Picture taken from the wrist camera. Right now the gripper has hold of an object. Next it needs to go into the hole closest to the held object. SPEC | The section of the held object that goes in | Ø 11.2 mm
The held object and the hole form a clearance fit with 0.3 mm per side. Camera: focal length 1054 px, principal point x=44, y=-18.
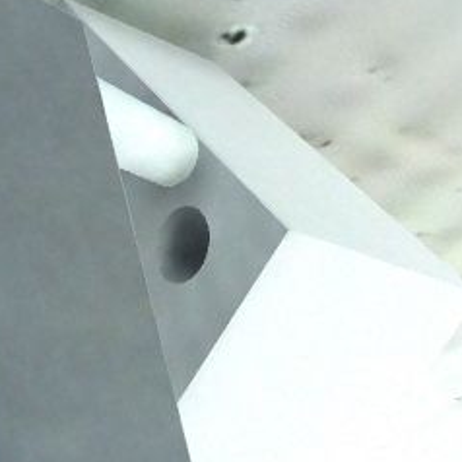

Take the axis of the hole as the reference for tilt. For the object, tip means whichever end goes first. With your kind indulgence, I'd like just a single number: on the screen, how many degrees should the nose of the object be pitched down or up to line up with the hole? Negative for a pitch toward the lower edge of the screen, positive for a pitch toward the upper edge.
+4°
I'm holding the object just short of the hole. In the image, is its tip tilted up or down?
Down
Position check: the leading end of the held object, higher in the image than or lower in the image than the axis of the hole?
Higher
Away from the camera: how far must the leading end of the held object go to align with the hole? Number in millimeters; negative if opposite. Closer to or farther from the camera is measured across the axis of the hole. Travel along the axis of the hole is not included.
-5.9
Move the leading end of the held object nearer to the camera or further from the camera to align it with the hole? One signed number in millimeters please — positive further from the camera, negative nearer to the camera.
-5.9
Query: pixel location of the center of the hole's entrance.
x=181, y=244
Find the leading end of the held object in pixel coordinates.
x=179, y=158
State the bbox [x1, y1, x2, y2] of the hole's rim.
[155, 205, 209, 284]
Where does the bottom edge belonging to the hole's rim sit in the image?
x=170, y=282
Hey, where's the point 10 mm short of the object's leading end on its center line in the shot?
x=135, y=137
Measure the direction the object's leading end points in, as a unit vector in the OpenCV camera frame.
[0.76, 0.42, 0.50]
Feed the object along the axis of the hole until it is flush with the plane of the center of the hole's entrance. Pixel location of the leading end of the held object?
x=181, y=159
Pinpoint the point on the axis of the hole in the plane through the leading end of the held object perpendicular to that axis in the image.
x=180, y=243
